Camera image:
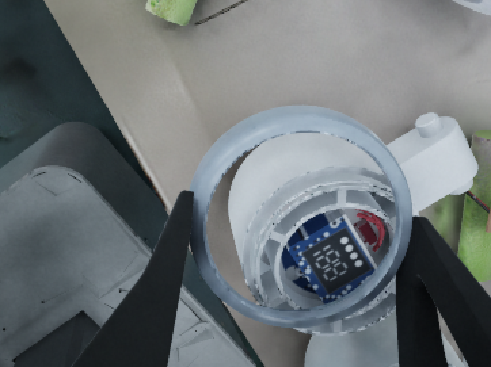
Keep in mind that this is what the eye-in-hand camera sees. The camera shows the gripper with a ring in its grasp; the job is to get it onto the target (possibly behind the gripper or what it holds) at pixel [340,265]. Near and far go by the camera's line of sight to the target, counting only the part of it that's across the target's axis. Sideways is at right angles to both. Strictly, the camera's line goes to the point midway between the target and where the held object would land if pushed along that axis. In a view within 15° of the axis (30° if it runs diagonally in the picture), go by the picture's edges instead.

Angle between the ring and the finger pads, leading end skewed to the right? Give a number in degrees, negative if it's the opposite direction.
0

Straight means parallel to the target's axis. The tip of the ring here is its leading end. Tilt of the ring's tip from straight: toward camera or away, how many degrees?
Away, 8°

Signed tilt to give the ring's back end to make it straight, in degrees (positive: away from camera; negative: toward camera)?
+8°

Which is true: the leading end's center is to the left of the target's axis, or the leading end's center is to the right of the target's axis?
Left

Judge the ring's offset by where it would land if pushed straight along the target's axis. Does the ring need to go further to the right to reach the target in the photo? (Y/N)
Y

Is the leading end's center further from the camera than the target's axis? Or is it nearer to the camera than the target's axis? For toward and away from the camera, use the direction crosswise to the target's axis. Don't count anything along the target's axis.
Nearer

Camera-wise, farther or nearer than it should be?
Nearer

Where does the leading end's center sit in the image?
(296,213)

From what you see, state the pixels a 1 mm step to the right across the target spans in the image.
3.4

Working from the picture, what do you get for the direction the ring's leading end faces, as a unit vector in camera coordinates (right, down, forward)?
[-0.07, -0.21, 0.98]

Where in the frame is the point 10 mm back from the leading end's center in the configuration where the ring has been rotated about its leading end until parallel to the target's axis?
(305,231)

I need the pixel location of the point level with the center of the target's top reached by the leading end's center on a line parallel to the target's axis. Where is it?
(291,203)

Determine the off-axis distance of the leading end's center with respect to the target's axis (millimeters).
26.3 mm
